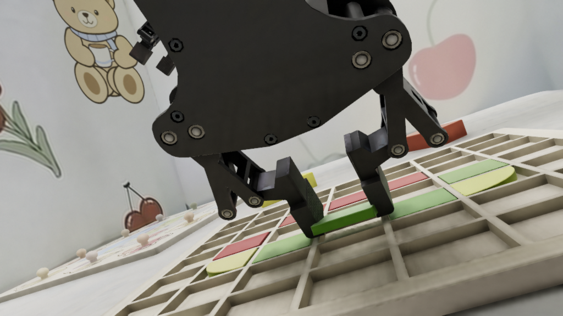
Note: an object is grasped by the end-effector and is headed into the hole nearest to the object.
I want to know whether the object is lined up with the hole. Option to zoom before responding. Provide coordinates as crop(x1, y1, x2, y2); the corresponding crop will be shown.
crop(280, 140, 410, 270)
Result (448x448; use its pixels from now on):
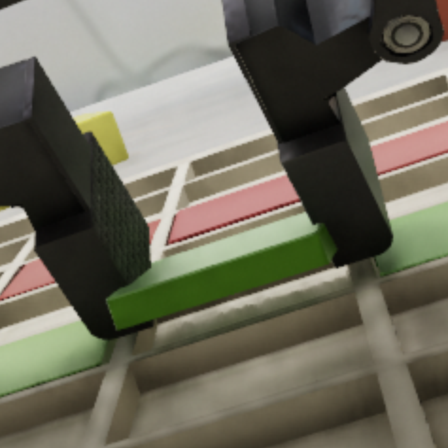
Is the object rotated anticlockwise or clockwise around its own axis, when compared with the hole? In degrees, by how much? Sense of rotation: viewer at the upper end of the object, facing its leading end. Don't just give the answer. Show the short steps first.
Across its leading end, its midline runs from (139, 308) to (339, 245)
Matched to the hole, that would run from (137, 311) to (340, 243)
So it's rolled about 7° clockwise
Answer: 7° clockwise
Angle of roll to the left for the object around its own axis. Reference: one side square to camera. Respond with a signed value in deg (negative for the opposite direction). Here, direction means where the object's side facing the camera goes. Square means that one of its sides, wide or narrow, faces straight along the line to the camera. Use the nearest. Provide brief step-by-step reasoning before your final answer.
Across its leading end, its midline runs from (139, 308) to (339, 245)
Square to the camera, that would run from (136, 312) to (339, 242)
So it's rolled about 12° to the left
Answer: 12
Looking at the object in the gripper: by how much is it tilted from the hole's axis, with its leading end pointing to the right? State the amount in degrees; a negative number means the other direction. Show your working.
Leading end at (237, 277)
10 mm back along its center line: (208, 199)
If it were straight, that would be at (208, 200)
The difference has a component of 0.0 px to the right
At about 8.31 px/mm, that's 0.0 / 8.31 = 0.0 mm
Its upper end leans asin(0.0 / 10) = 0° that way
Answer: 0
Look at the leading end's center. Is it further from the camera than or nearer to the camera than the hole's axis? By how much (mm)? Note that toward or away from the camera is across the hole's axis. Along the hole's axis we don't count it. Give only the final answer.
3.1 mm nearer
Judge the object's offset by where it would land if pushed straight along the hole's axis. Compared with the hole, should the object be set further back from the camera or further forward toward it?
Further back
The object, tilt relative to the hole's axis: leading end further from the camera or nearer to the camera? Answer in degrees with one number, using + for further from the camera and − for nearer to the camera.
-6
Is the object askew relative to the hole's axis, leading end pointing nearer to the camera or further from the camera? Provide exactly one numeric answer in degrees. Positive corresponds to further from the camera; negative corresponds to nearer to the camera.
-6
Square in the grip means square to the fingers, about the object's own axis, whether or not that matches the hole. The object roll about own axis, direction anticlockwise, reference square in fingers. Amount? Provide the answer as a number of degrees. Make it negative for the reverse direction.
0
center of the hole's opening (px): (241, 293)
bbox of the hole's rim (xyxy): [129, 236, 353, 357]
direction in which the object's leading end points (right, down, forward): [0.34, 0.94, -0.07]
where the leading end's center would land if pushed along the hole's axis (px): (244, 298)
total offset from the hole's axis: 3.1 mm
